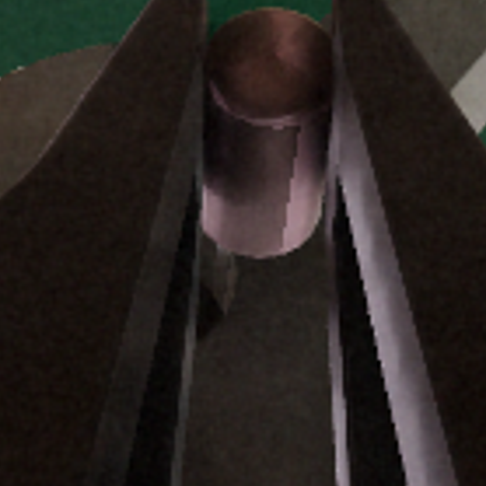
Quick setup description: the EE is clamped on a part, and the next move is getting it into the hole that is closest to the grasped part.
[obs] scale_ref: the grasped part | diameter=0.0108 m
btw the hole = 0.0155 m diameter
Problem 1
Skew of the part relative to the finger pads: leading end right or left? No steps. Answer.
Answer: left

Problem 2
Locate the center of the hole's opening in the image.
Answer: [150, 271]

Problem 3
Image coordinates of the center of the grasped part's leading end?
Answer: [256, 203]

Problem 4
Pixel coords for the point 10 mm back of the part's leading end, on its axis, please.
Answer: [266, 127]

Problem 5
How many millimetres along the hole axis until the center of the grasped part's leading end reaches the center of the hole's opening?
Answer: 12.7 mm

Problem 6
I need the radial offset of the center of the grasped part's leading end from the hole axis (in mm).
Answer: 8.6
